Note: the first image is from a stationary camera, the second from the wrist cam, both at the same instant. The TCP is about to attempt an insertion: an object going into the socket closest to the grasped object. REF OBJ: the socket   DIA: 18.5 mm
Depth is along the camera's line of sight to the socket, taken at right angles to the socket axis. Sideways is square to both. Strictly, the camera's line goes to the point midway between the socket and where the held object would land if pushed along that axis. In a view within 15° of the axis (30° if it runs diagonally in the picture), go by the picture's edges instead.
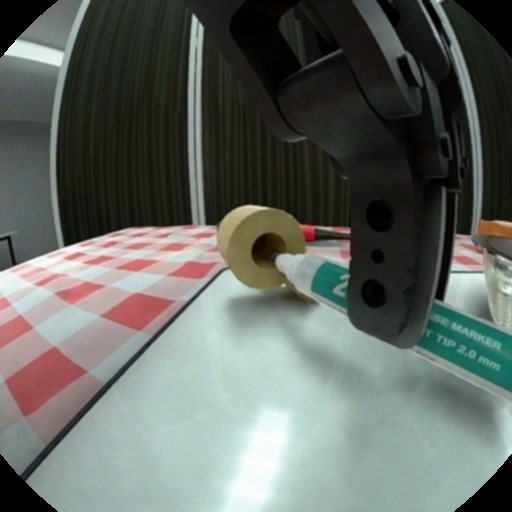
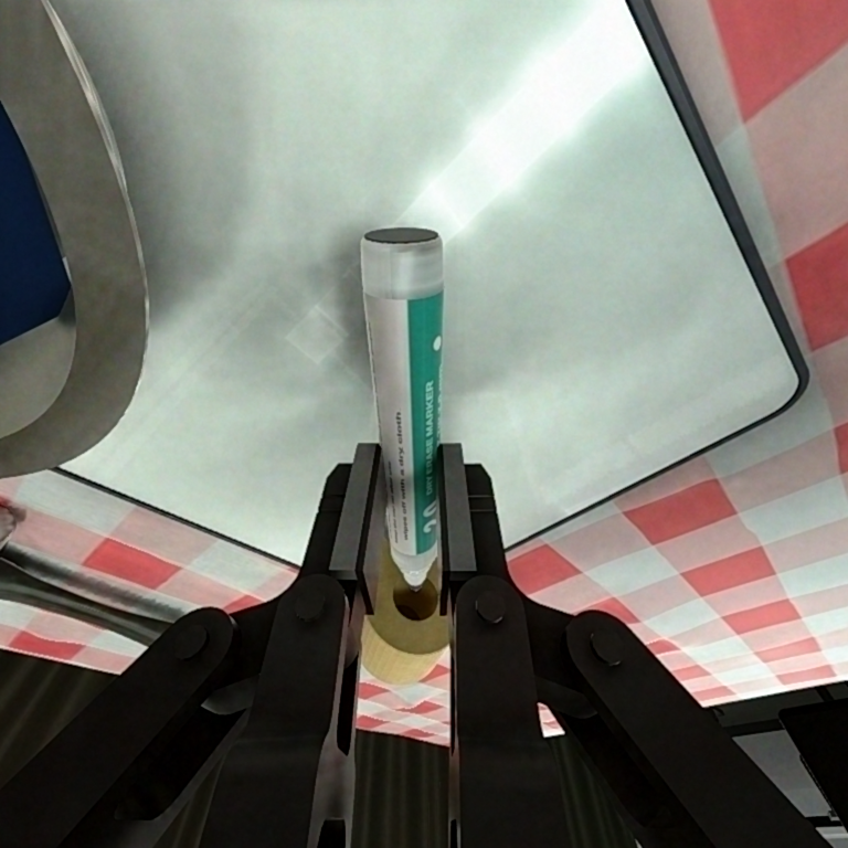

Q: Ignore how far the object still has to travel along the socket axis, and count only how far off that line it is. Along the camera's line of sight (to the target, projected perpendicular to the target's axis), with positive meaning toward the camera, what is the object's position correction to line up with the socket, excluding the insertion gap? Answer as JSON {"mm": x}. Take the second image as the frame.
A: {"mm": 2.1}
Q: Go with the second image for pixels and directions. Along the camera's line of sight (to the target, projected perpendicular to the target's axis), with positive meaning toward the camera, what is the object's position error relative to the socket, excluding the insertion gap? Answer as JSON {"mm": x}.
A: {"mm": -2.1}
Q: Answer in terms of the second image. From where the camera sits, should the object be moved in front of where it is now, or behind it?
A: in front
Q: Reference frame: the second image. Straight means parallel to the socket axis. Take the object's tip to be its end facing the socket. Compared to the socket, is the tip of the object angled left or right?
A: Right.
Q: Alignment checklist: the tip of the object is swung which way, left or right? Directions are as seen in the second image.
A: right
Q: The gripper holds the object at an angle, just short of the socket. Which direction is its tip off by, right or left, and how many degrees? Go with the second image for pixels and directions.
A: Right, 14 degrees
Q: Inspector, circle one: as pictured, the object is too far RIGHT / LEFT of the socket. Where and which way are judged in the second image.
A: Left
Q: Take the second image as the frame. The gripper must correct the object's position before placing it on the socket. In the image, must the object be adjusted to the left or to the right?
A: To the right
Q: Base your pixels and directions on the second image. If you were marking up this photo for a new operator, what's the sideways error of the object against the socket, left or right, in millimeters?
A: Left, 1.2 mm
